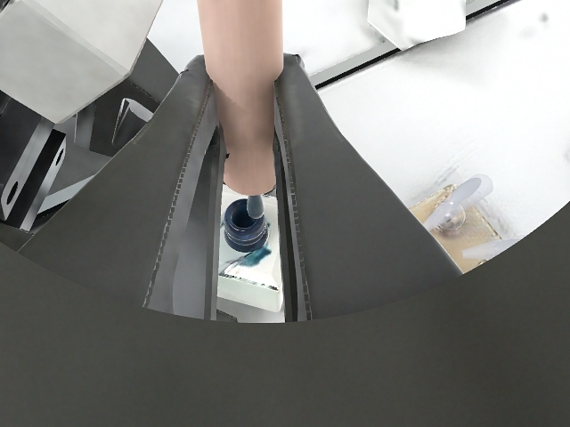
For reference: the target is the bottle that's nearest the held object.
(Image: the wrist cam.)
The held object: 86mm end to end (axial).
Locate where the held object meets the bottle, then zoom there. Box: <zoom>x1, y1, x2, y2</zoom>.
<zoom>210, 160, 320, 270</zoom>
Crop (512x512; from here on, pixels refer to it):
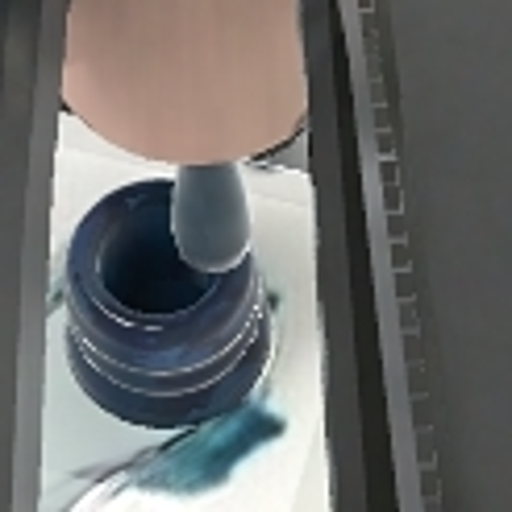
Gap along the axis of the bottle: 4.1 mm
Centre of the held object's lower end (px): [213, 247]
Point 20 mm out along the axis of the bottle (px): [139, 105]

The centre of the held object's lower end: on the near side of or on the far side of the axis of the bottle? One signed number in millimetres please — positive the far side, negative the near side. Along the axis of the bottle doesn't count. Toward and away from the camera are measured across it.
-1.8

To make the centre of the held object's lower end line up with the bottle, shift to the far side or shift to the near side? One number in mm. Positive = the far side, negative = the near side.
1.8
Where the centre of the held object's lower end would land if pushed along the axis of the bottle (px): [215, 275]
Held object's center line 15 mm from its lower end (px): [204, 128]
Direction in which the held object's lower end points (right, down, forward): [-0.01, 0.44, 0.90]
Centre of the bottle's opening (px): [158, 254]
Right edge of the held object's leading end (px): [250, 244]

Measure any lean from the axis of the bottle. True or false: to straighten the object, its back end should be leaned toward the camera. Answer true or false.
true

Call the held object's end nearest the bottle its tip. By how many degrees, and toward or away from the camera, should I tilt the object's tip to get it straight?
1.6 degrees, away from the camera.
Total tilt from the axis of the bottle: 1.6 deg
